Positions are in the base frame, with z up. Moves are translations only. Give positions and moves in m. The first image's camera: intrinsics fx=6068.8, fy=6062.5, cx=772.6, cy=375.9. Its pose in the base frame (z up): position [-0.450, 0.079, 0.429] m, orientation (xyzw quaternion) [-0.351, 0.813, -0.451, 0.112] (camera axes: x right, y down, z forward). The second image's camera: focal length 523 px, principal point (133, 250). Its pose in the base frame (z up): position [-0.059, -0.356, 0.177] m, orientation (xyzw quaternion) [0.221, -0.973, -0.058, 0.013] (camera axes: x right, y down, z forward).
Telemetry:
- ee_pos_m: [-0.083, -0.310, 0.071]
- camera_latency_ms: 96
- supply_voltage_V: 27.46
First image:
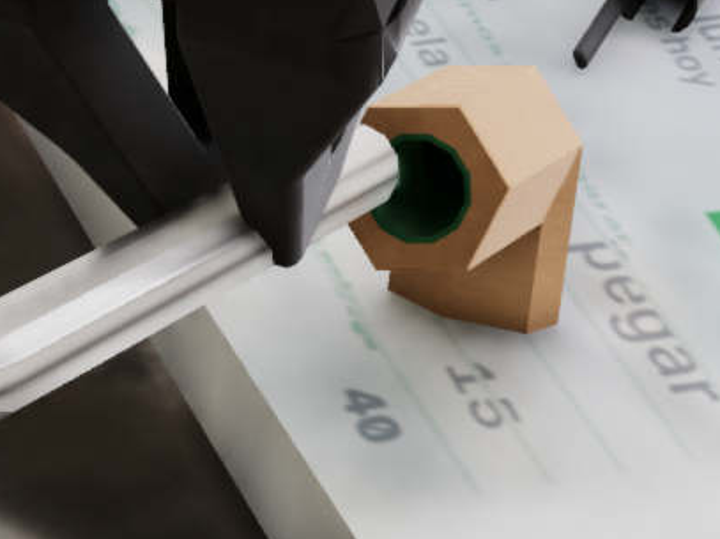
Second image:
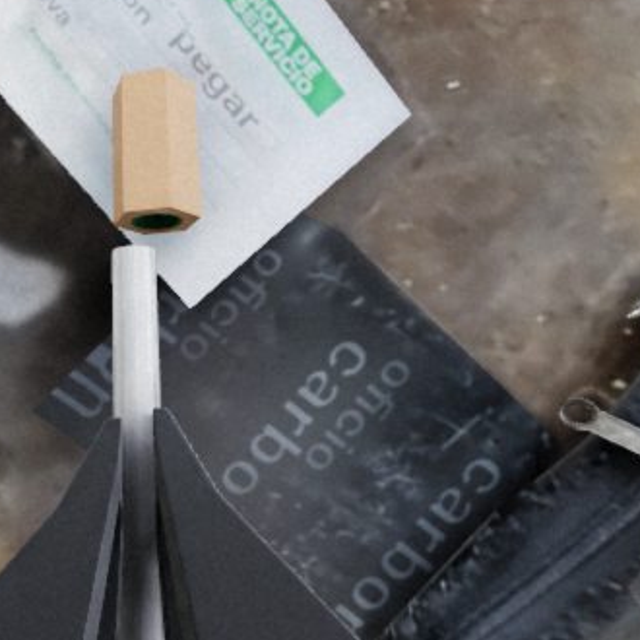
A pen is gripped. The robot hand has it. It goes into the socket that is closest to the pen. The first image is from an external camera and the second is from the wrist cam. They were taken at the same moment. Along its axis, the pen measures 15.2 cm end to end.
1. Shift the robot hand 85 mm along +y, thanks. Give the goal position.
[-0.083, -0.225, 0.071]
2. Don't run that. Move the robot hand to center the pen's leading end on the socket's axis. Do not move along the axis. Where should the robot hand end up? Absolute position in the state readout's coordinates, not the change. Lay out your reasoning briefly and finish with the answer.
Now at [-0.083, -0.310, 0.071]
Move by [-0.005, -0.002, -0.002]
x: -0.083 - 0.005 = -0.088
y: -0.310 - 0.002 = -0.312
z: 0.071 - 0.002 = 0.069
So: [-0.088, -0.312, 0.069]
